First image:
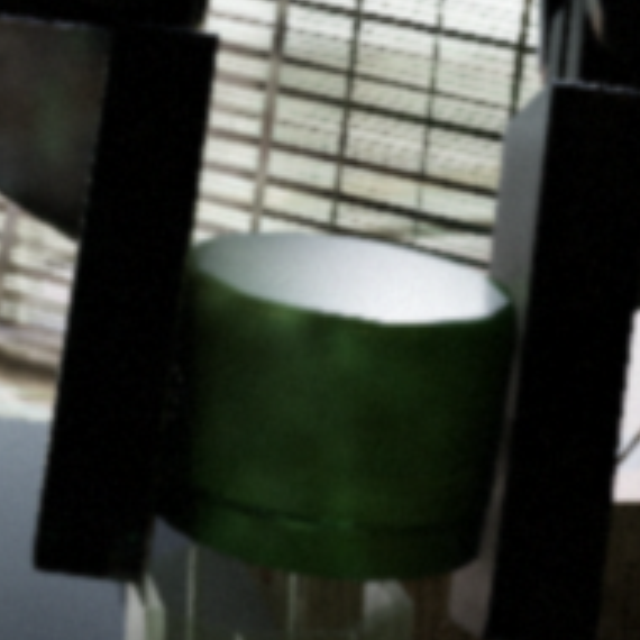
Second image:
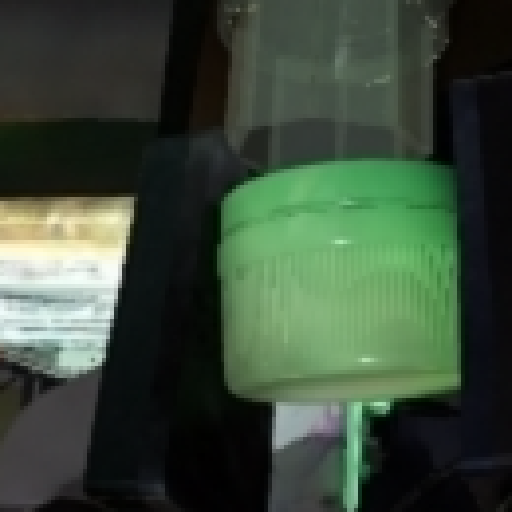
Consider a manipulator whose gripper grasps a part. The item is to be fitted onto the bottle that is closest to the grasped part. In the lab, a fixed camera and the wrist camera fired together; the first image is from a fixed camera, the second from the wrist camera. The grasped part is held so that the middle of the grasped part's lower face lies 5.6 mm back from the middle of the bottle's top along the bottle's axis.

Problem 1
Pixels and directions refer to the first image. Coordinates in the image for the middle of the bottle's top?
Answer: (268, 587)
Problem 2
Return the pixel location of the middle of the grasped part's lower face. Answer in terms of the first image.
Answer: (314, 510)
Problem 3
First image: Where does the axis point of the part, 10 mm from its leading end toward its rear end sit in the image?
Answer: (334, 379)
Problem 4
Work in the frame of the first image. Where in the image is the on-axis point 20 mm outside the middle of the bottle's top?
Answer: (280, 317)
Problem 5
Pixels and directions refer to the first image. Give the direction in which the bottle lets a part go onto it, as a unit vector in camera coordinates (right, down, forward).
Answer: [-0.03, 0.98, 0.18]
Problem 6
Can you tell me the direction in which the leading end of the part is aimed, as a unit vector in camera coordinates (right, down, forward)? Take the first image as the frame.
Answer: [-0.12, 0.97, 0.22]
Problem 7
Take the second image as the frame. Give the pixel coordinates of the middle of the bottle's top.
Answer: (327, 153)
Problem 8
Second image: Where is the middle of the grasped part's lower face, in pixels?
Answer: (352, 202)
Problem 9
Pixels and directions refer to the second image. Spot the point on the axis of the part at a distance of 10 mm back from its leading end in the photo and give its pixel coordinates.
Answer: (359, 306)
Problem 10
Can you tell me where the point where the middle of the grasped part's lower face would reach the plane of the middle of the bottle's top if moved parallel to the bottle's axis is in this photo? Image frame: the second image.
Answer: (354, 147)
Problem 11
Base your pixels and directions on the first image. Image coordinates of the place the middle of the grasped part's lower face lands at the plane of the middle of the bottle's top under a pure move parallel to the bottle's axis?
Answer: (311, 584)
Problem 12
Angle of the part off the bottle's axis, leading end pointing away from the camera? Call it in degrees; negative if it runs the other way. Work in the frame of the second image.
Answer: -1
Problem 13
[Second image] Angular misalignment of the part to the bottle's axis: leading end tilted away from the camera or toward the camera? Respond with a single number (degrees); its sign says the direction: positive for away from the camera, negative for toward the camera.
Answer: -1
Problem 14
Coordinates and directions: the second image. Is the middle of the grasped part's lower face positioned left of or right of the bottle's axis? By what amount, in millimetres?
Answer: 3 mm right
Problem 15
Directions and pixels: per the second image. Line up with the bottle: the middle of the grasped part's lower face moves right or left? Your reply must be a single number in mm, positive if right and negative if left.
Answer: -3
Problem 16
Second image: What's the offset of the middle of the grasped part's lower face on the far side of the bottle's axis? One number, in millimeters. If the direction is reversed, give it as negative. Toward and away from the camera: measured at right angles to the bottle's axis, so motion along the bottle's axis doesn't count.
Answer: -2
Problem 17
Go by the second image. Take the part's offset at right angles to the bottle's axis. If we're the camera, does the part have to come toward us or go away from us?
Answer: away from us
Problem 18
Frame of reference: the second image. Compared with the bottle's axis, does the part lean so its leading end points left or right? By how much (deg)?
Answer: 6 degrees left
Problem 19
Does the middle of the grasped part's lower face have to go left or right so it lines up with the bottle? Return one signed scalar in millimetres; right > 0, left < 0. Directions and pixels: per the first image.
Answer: -3
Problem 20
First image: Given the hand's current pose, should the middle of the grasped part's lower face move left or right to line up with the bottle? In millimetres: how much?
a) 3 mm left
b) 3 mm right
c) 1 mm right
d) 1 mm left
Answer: a
